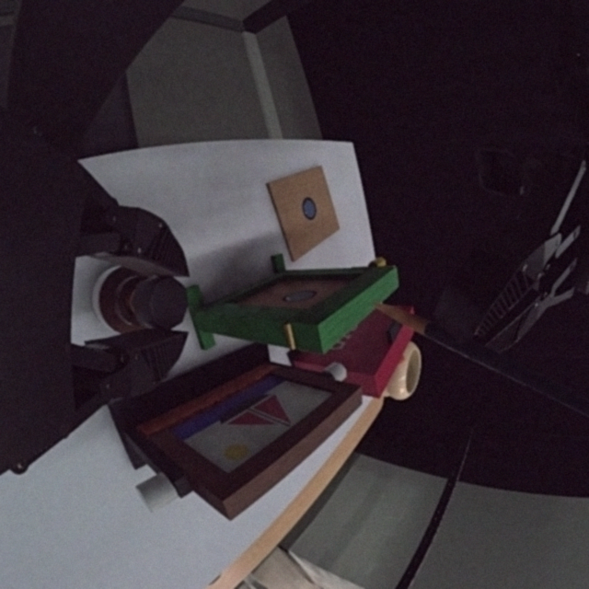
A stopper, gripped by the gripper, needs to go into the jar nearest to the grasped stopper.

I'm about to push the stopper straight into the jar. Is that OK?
No. Tilt the stopper's back end 2° toward the bottom of the picture and 16° toward the viewer, pivoting on its leading end. Shift the stopper 3.4 mm away from the viewer. Then slide it straight in.

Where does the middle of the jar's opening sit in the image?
(141, 301)

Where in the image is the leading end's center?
(141, 301)

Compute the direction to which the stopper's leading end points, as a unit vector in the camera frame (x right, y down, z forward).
[-0.92, -0.02, 0.40]

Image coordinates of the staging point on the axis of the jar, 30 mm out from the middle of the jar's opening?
(159, 303)

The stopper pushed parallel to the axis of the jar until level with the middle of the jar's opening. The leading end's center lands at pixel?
(136, 301)
